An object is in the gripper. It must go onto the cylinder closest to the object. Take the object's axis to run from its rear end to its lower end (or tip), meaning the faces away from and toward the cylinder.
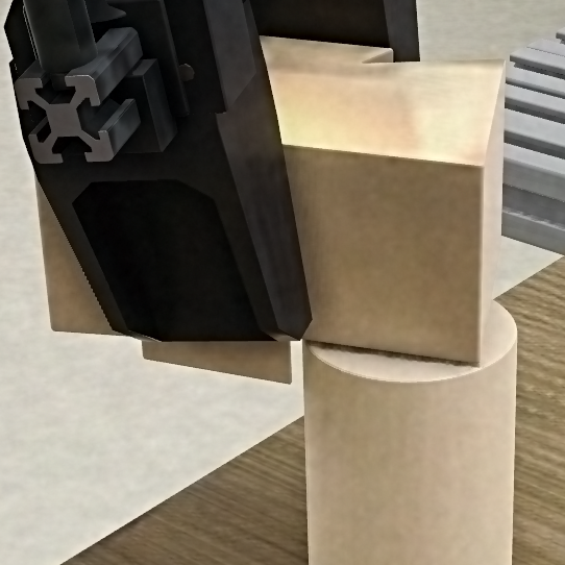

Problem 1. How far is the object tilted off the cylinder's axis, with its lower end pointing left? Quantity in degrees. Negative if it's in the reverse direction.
0
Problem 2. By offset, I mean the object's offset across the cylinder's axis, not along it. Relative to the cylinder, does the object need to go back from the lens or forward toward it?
Forward toward the lens, 7.7 mm.
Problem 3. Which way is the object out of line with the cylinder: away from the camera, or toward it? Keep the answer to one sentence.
It is out of line away from the camera.
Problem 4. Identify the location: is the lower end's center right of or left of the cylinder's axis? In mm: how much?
19.0 mm left
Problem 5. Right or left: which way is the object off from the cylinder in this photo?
It's off to the left.
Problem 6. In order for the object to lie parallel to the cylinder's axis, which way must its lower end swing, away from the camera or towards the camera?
Towards
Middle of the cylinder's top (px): (409, 327)
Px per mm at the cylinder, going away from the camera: 3.5
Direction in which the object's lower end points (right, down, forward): [0.05, 0.85, 0.52]
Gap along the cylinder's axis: 1.8 mm
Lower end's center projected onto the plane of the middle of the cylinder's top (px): (271, 304)
